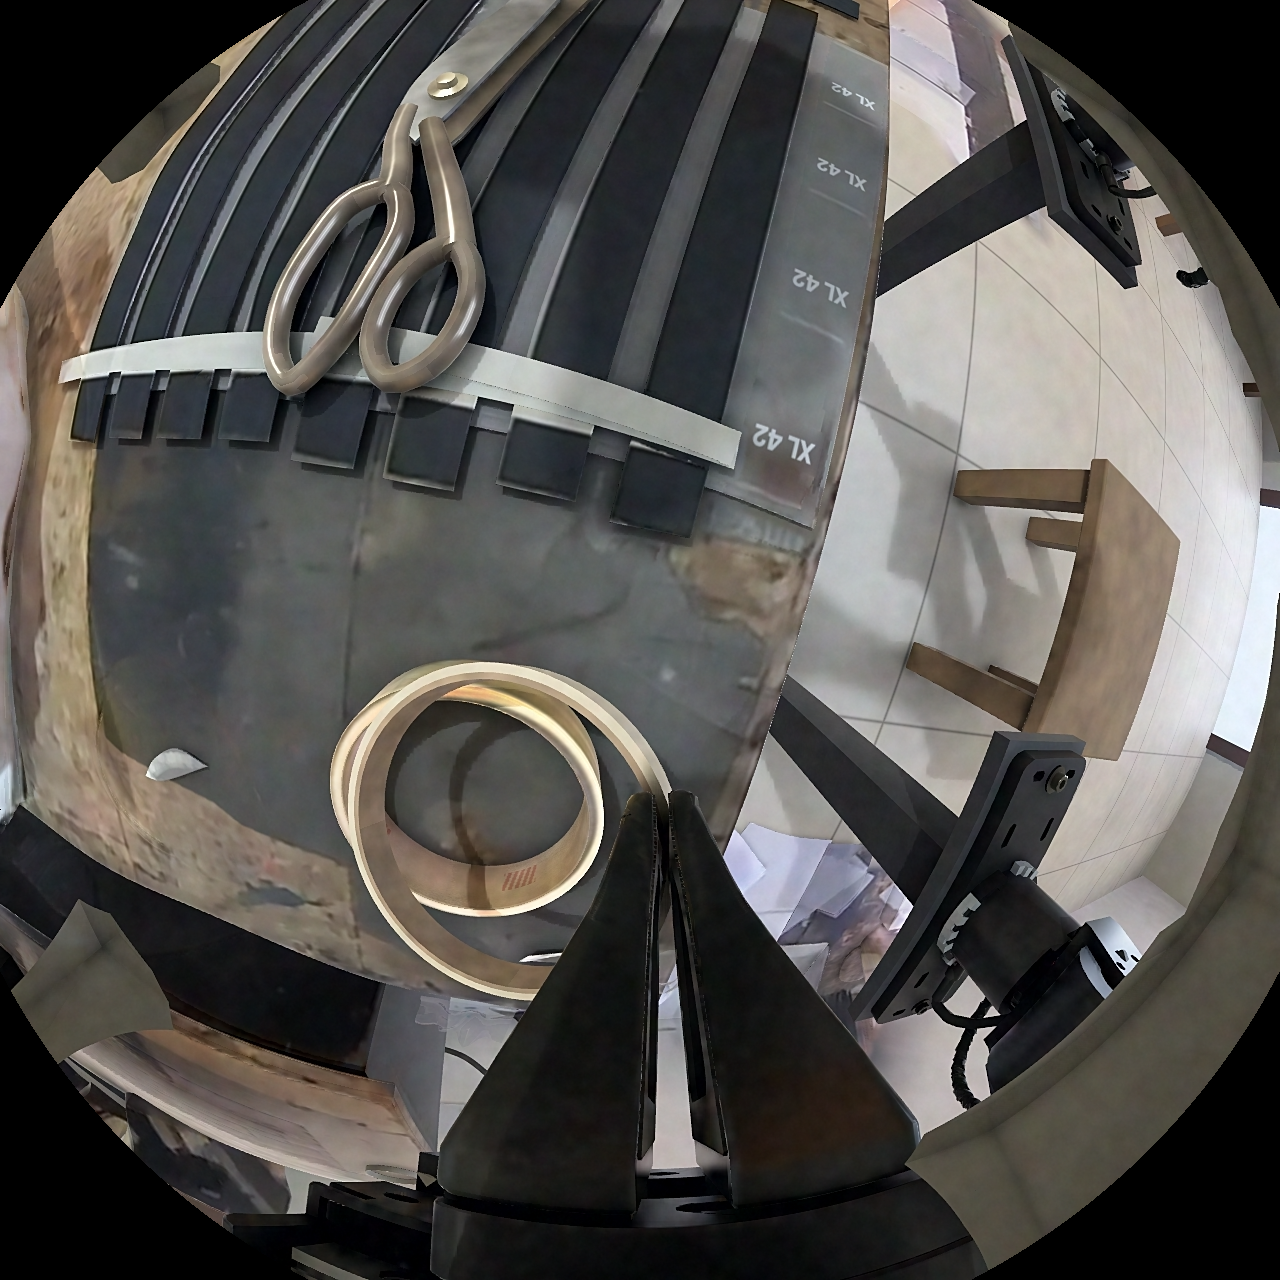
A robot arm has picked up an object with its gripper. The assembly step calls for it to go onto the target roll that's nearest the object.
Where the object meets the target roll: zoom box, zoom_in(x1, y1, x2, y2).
zoom_in(350, 440, 1080, 1170)
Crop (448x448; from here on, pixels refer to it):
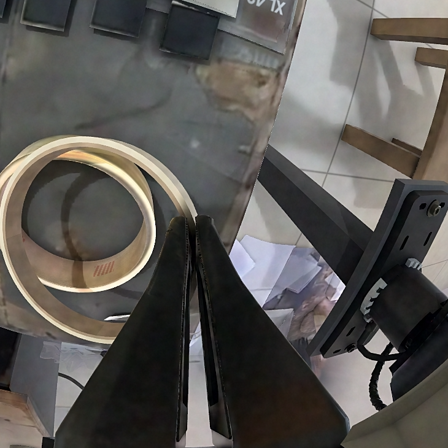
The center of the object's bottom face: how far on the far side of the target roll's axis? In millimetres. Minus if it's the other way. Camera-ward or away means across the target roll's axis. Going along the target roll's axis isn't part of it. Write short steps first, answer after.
Leading end at (97, 241), target roll at (67, 232)
Gap along the axis ≈ 25.3 mm
Pushed straight on, it lands at (102, 211)
Its miss has a component of 30.8 px closer to the camera
Scale that way ≈ 1.61 px/mm
Offset = 30.8 / 1.61 = 19.1 mm
=> -19.1
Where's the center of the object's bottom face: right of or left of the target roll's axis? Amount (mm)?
14.3 mm right
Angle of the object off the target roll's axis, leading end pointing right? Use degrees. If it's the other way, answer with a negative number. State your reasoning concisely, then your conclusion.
Leading end at (97, 241)
10 mm back along its center line: (87, 248)
If it were straight, that would be at (95, 256)
The difference has a component of 9.3 px left
At about 2.59 px/mm, that's 9.3 / 2.59 = 3.6 mm
Its rear end leans asin(3.6 / 10) = 21° that way, so its leading end points right
=> +21
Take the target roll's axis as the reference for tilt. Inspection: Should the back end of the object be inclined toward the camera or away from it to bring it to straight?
The back end should be inclined 14° away from the camera.
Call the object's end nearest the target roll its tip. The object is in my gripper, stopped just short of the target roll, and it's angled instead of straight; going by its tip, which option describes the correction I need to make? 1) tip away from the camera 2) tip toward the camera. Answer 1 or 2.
2
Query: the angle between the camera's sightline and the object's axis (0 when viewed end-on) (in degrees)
29
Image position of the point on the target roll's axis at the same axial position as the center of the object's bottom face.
(57, 264)
